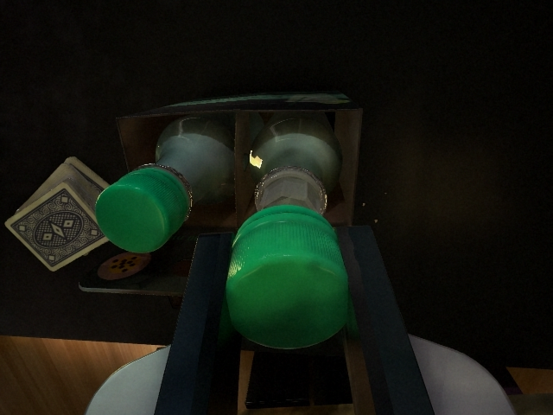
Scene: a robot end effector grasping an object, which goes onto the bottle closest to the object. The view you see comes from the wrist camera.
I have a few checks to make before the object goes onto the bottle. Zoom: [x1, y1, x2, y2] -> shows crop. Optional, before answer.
[200, 130, 410, 340]
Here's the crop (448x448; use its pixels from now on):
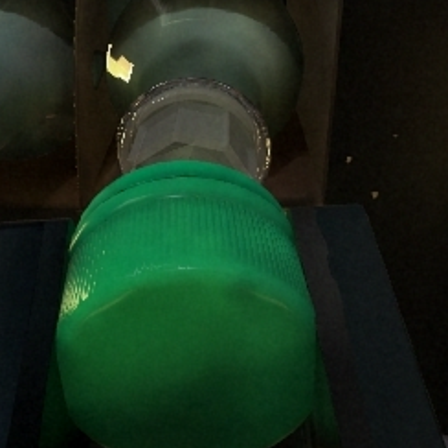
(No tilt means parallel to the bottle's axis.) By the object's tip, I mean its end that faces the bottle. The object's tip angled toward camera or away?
toward
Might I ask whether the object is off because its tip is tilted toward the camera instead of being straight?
Yes
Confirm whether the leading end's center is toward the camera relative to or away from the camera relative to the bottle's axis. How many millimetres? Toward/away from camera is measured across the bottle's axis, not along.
Toward, 4.3 mm
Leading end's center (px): [183, 256]
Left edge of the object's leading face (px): [72, 249]
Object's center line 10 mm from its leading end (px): [186, 318]
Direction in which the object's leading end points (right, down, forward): [-0.01, -0.49, 0.87]
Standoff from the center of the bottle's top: 22.9 mm
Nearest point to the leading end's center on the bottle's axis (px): [176, 287]
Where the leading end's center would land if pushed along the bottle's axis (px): [192, 171]
